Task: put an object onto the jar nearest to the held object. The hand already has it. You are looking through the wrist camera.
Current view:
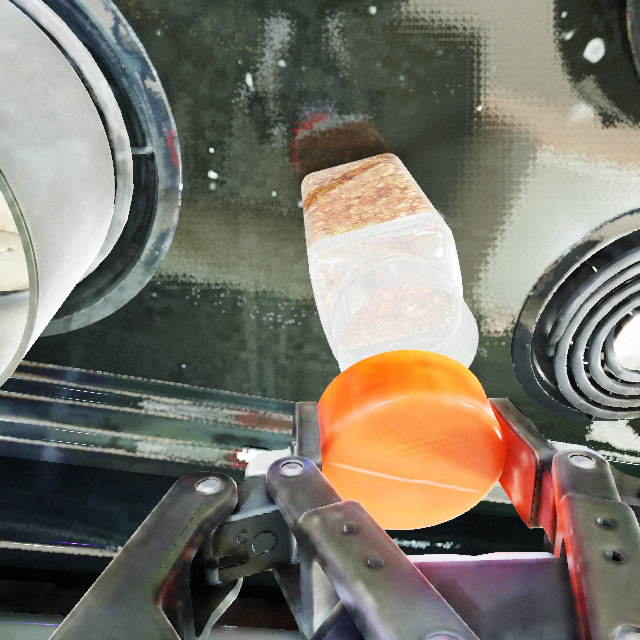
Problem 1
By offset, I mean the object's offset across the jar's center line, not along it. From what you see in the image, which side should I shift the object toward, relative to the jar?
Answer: The right

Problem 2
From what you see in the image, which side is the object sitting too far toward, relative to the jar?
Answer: The left

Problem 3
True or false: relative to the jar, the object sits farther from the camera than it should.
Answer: True

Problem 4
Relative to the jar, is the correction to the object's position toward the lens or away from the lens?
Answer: Toward the lens
